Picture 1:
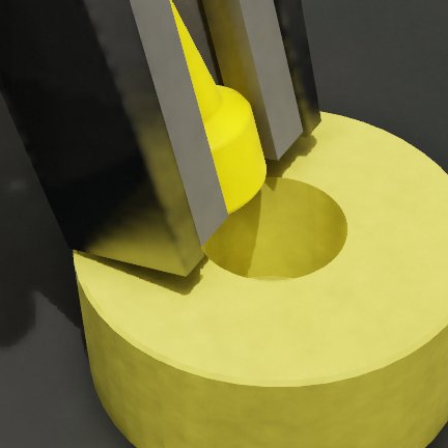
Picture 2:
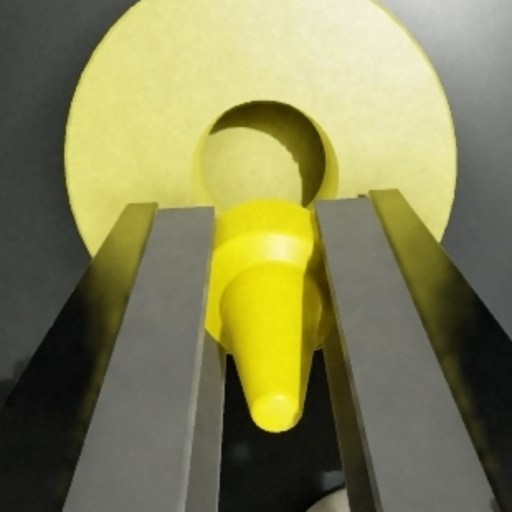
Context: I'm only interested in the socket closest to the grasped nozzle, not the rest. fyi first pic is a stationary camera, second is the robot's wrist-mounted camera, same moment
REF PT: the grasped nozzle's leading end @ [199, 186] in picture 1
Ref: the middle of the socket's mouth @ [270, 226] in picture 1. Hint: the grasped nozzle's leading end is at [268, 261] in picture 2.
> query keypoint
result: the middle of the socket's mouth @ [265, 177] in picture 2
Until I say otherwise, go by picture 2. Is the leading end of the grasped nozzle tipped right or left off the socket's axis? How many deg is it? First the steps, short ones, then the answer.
Leading end at [268, 261]
30 mm back along its center line: [275, 391]
If it were straight, that would be at [271, 333]
The difference has a component of 2.5 px right
At about 9.66 px/mm, that's 2.5 / 9.66 = 0.3 mm
Its tail end leans asin(0.3 / 30) = 1° that way, so its leading end points left
Answer: 1° left

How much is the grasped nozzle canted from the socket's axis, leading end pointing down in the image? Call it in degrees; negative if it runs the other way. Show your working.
Leading end at [268, 261]
30 mm back along its center line: [275, 391]
If it were straight, that would be at [271, 333]
The difference has a component of 60.3 px down in the image
At about 8.91 px/mm, that's 60.3 / 8.91 = 6.8 mm
Its tail end leans asin(6.8 / 30) = 13° that way, so its leading end points up in the image
Answer: -13

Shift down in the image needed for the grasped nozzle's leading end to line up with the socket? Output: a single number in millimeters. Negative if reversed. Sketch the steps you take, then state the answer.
Leading end at [268, 261], socket at [265, 177]
Gap along the axis ≈ 2.1 mm
Pushed straight in, it lands at [268, 258]
Its miss has a component of 80.8 px down in the image
Scale that way ≈ 6.83 px/mm
Offset = 80.8 / 6.83 = 11.8 mm
Answer: -11.8

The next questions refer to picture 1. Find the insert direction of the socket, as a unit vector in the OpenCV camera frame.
[0.11, 0.79, 0.60]

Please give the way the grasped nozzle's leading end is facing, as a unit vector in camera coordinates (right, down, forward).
[0.28, 0.84, 0.47]

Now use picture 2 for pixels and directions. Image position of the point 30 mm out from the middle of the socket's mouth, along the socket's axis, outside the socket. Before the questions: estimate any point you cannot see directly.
[267, 214]

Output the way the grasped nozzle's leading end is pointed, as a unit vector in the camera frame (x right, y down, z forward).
[-0.09, -0.51, 0.85]

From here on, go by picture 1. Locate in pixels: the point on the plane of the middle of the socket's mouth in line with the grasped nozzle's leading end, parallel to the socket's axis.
[199, 197]

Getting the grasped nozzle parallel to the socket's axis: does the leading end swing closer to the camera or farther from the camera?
farther

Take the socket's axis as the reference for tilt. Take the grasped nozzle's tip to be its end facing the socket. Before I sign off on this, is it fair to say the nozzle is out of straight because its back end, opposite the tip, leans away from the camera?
Yes
